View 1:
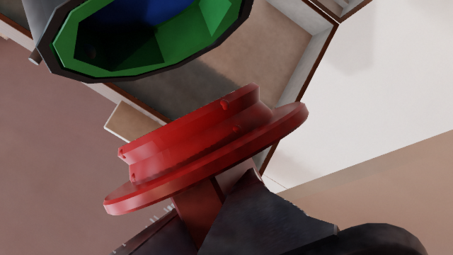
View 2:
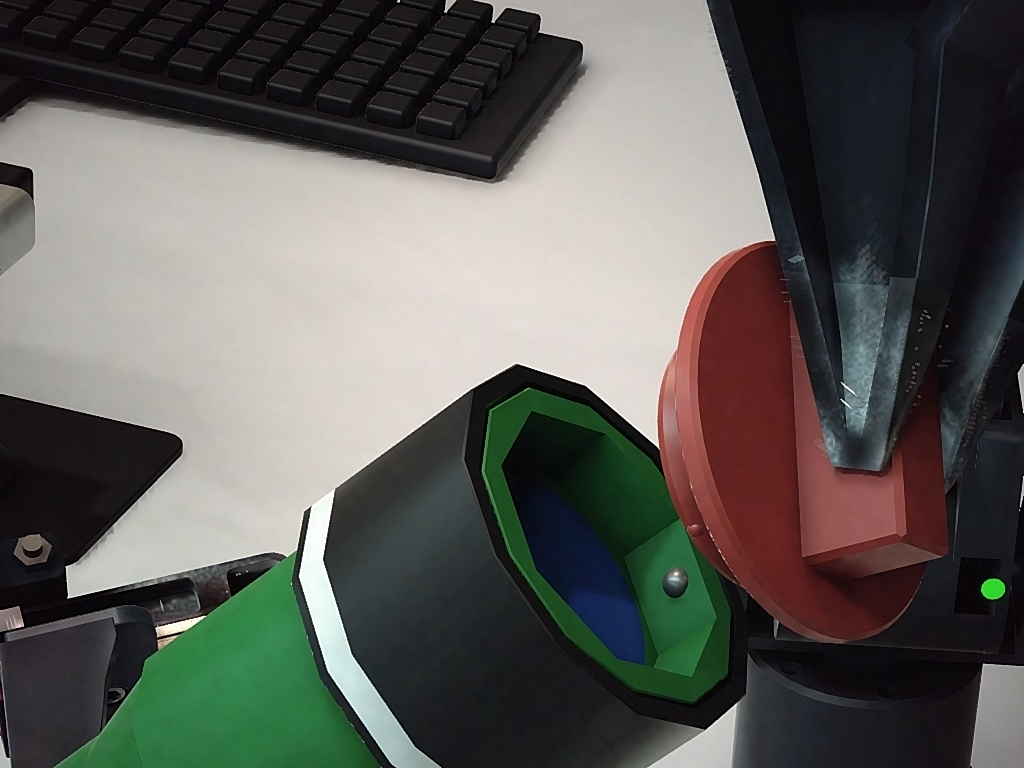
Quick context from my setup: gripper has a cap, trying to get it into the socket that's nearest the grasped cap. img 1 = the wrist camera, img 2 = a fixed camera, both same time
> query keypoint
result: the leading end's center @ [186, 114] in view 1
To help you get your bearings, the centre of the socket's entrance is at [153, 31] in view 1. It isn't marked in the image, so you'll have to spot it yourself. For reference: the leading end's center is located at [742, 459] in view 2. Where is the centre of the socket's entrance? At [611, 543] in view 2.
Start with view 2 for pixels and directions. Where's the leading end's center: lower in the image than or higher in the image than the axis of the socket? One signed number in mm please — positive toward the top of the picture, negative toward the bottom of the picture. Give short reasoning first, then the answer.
Leading end at [742, 459], socket at [611, 543]
Gap along the axis ≈ 25.6 mm
Pushed straight in, it lands at [613, 547]
Its miss has a component of 4.7 px toward the bottom of the picture
Scale that way ≈ 6.81 px/mm
Offset = 4.7 / 6.81 = 0.7 mm
So: -0.7
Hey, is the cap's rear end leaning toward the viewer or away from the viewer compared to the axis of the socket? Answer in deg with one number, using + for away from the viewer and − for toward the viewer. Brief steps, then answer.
If it were straight, the cap would be seen about 64° from end-on
It's seen about 55° from end-on
Its rear end leans 64 - 55 = 9° toward the viewer, so its leading end points away from the viewer
So: -9
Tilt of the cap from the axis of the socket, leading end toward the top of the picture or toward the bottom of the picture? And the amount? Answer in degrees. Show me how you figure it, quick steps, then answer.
Leading end at [742, 459]
30 mm back along its center line: [913, 411]
If it were straight, that would be at [900, 350]
The difference has a component of 57.6 px toward the bottom of the picture
At about 7.18 px/mm, that's 57.6 / 7.18 = 8.0 mm
Its rear end leans asin(8.0 / 30) = 15° that way, so its leading end points toward the top of the picture
So: up, 15°
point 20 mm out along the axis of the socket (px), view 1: [177, 95]
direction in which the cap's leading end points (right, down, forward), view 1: [-0.44, -0.90, -0.06]
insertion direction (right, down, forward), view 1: [-0.35, -0.90, 0.24]
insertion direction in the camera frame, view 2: [-0.71, 0.52, 0.48]
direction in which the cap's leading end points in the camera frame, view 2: [-0.76, 0.23, 0.61]
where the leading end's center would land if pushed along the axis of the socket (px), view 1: [155, 31]
